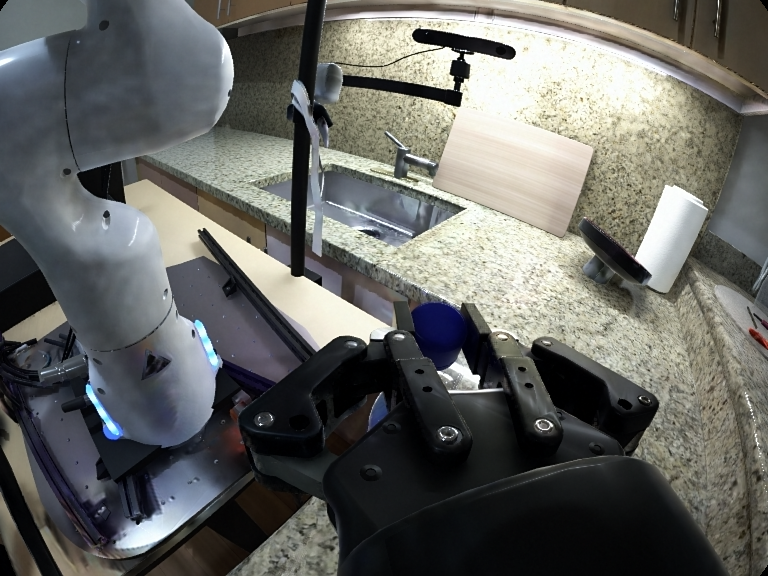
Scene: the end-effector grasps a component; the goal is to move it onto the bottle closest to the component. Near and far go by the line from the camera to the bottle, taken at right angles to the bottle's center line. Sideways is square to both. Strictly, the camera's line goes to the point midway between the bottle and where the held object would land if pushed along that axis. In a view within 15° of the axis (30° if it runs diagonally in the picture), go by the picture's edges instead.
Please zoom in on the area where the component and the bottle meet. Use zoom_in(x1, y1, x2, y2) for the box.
zoom_in(350, 300, 480, 430)
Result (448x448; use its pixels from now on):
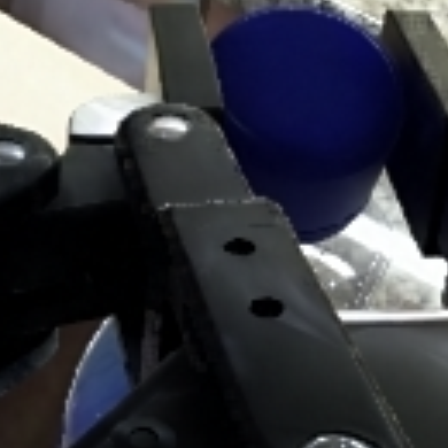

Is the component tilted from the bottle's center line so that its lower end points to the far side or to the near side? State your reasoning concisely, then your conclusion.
Lower end at x=280, y=163
20 mm back along its center line: x=303, y=85
If it were straight, that would be at x=311, y=66
The difference has a component of 18.5 px to the near side
At about 4.43 px/mm, that's 18.5 / 4.43 = 4.2 mm
Its rear end leans asin(4.2 / 20) = 12° that way, so its lower end points to the far side
Answer: Far side

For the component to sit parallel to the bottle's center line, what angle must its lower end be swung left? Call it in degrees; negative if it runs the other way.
0

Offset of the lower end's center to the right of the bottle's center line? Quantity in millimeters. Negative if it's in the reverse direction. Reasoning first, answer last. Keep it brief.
Lower end at x=280, y=163, bottle at x=321, y=229
Gap along the axis ≈ 13.6 mm
Pushed straight on, it lands at x=262, y=220
Its miss has a component of 58.6 px left
Scale that way ≈ 6.1 px/mm
Offset = 58.6 / 6.1 = 9.6 mm
Answer: -9.6

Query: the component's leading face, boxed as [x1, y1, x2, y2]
[185, 86, 375, 247]

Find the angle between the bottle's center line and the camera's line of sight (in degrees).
44°

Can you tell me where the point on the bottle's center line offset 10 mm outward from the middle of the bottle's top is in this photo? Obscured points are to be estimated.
x=337, y=188

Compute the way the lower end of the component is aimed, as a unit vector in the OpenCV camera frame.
[-0.04, 0.69, 0.73]

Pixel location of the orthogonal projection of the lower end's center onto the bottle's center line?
x=342, y=172
